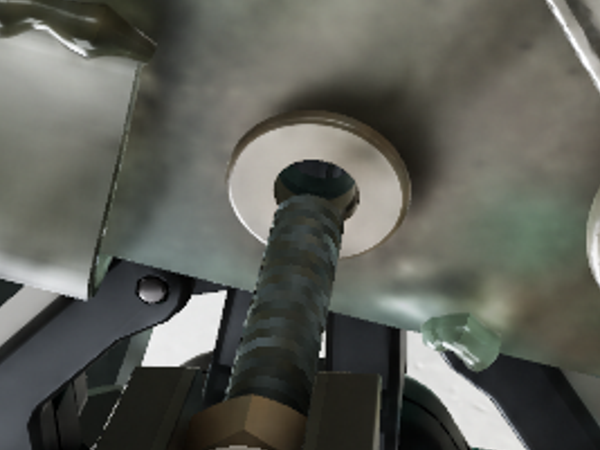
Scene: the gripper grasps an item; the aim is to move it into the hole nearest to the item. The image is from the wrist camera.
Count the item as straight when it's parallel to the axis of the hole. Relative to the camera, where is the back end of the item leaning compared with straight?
Toward the camera

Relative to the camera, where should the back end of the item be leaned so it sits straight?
Away from the camera

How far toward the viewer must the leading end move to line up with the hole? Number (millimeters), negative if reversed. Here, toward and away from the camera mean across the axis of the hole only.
1.8
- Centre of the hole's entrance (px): (316, 193)
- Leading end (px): (309, 220)
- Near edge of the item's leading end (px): (316, 191)
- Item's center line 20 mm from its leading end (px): (285, 324)
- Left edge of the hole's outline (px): (273, 184)
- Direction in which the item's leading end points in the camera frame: [0.05, -0.40, 0.91]
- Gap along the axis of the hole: 3.3 mm
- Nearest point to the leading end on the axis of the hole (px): (312, 210)
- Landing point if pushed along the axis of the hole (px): (313, 204)
